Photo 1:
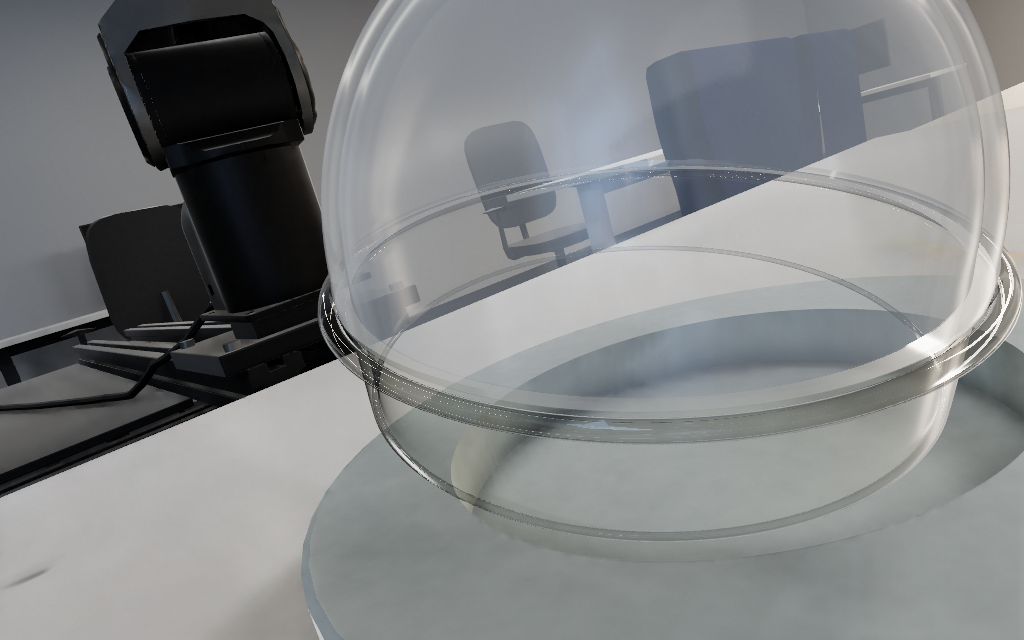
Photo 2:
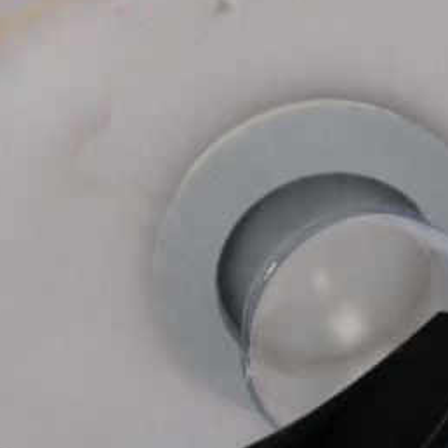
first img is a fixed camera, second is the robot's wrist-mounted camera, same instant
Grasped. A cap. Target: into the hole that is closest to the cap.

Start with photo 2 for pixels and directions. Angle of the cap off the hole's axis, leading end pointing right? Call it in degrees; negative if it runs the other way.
-16

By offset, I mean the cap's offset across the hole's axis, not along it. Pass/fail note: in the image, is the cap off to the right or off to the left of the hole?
Off to the right

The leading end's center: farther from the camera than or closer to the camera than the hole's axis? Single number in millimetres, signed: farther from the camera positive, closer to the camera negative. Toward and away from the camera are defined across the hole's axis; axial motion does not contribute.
10.2

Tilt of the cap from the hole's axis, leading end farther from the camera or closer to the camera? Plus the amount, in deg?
Farther, 5°
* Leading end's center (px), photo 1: (634, 343)
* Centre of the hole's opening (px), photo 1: (704, 394)
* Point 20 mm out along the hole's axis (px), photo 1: (678, 277)
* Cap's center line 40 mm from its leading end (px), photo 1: (628, 62)
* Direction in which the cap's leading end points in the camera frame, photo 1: [0.11, 0.89, 0.44]
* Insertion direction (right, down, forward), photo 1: [0.27, 0.94, 0.20]
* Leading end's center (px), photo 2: (351, 324)
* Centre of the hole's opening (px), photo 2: (331, 286)
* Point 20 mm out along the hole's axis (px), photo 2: (341, 313)
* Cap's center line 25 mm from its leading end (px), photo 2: (384, 349)
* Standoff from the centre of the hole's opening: 12.7 mm
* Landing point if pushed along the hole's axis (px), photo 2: (344, 306)
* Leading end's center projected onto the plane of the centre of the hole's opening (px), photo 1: (653, 419)

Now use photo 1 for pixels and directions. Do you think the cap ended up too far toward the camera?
Yes
